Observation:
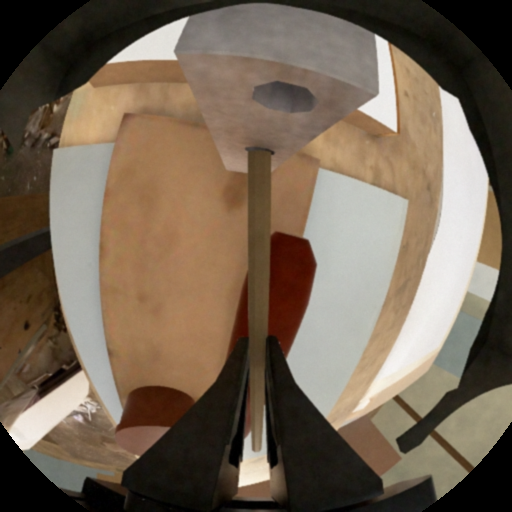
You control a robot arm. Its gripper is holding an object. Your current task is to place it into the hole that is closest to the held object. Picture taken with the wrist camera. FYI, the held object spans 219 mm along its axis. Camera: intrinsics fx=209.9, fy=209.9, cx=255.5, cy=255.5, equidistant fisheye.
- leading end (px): [259, 152]
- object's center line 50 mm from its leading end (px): [258, 279]
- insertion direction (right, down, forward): [0.15, -0.96, -0.25]
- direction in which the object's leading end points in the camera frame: [0.00, -0.96, -0.28]
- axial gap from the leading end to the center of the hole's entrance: 2.5 mm
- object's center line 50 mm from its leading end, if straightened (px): [240, 279]
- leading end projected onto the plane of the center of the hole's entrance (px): [260, 146]
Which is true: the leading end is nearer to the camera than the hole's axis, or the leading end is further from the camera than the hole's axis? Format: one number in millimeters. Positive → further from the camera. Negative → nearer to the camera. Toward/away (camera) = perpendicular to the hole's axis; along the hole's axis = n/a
-7.1
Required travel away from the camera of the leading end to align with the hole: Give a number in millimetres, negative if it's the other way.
7.1
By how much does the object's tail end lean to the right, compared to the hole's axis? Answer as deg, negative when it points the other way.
9
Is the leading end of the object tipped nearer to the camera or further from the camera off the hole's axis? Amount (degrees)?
nearer, 1°
